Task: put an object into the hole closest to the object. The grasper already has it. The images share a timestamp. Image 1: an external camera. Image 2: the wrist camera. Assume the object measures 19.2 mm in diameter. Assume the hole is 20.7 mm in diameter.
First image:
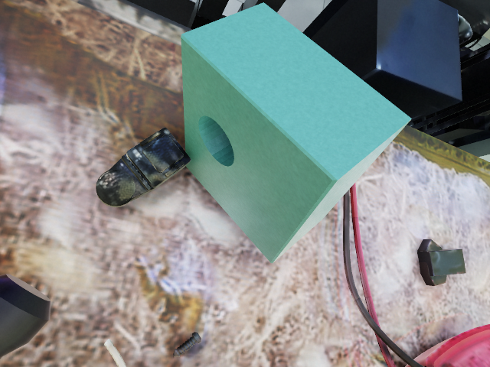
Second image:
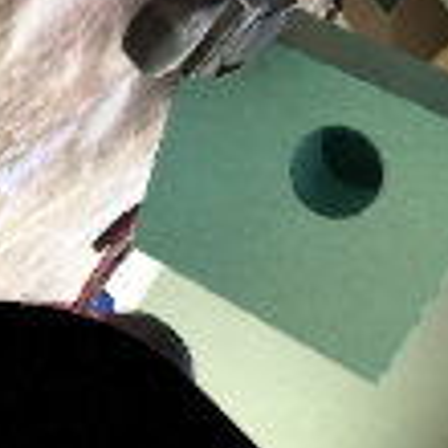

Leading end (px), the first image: (28, 287)
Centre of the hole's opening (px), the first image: (215, 141)
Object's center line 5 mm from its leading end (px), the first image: (13, 304)
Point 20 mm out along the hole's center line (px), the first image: (169, 168)
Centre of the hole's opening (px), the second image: (335, 173)
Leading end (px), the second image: (157, 344)
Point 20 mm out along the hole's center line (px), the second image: (303, 201)
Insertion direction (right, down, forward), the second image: [0.50, -0.43, 0.75]
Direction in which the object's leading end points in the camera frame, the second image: [0.59, -0.64, 0.49]
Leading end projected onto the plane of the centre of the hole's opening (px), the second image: (312, 201)
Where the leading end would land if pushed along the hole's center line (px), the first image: (229, 159)
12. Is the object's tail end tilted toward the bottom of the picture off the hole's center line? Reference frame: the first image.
Yes
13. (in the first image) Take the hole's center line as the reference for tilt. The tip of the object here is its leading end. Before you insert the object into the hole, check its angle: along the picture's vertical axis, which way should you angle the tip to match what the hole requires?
Down
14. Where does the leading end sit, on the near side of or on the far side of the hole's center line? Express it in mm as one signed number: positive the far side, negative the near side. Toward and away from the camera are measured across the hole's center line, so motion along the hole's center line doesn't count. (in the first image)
-2.0
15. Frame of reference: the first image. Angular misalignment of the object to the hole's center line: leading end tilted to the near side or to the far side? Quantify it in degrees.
7 deg to the far side
